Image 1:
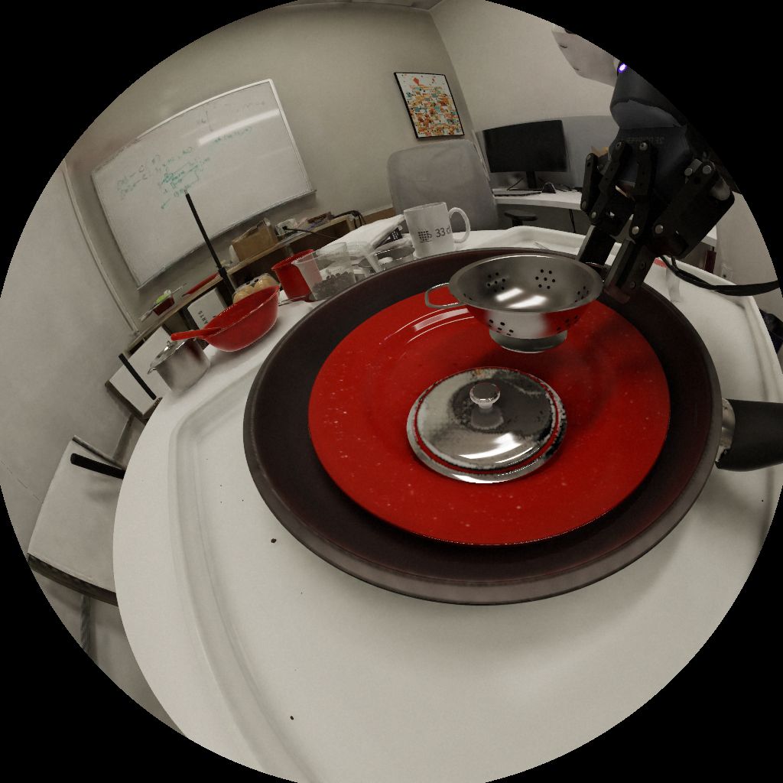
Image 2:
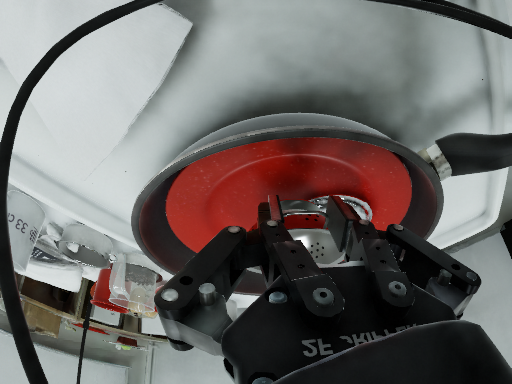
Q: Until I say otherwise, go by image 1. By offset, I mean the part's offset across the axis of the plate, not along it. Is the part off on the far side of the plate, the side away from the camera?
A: Yes
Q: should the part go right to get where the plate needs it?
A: no
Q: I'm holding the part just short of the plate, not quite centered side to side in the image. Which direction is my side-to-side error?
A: Rightward.
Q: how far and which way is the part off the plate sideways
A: 29.9 mm right
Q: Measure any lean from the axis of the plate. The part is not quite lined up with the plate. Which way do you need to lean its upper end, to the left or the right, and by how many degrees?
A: To the right, 2°
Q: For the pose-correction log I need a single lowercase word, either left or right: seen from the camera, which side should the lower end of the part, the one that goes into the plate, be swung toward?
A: left
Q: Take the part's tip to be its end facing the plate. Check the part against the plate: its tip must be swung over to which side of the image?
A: Left
